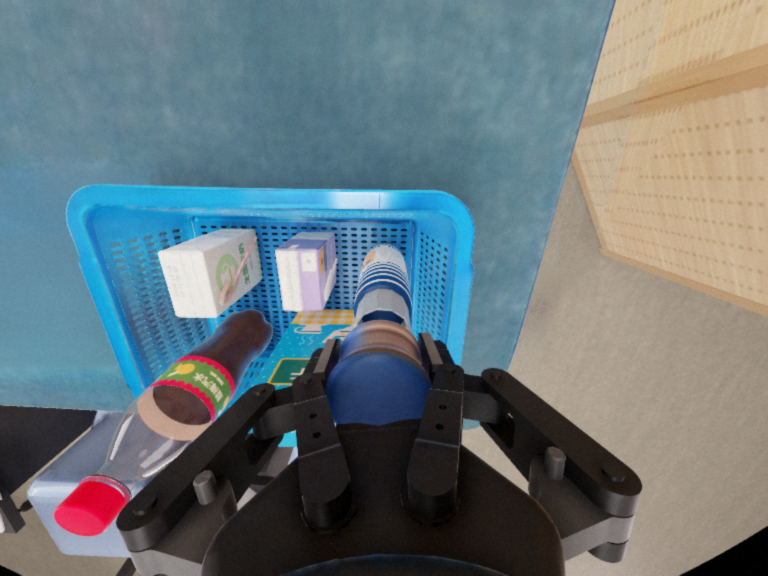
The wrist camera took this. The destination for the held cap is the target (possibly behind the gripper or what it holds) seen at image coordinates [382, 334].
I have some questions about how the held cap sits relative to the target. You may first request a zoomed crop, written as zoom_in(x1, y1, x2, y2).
zoom_in(270, 240, 480, 450)
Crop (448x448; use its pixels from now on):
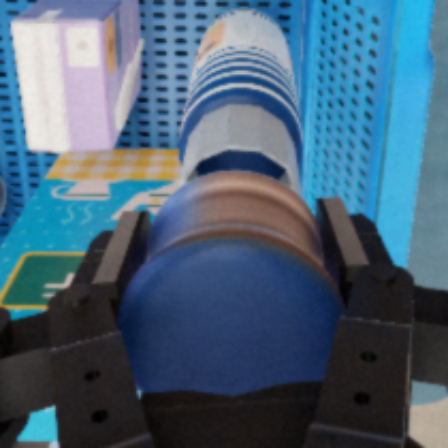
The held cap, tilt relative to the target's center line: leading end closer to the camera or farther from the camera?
farther
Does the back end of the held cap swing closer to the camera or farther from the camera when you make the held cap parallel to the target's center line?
farther
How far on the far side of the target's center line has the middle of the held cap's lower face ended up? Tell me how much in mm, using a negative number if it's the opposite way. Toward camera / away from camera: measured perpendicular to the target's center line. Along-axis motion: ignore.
-4.7
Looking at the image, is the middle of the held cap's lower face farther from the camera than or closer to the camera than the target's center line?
closer
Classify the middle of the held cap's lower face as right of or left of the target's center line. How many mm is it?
0.6 mm left
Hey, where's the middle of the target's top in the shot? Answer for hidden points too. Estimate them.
(239, 201)
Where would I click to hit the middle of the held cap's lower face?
(235, 250)
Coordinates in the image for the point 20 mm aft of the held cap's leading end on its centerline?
(233, 294)
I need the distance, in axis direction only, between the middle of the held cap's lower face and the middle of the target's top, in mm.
33.7
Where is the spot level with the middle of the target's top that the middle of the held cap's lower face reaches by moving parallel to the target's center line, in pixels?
(237, 188)
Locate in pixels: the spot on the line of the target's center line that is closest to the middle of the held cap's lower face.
(237, 265)
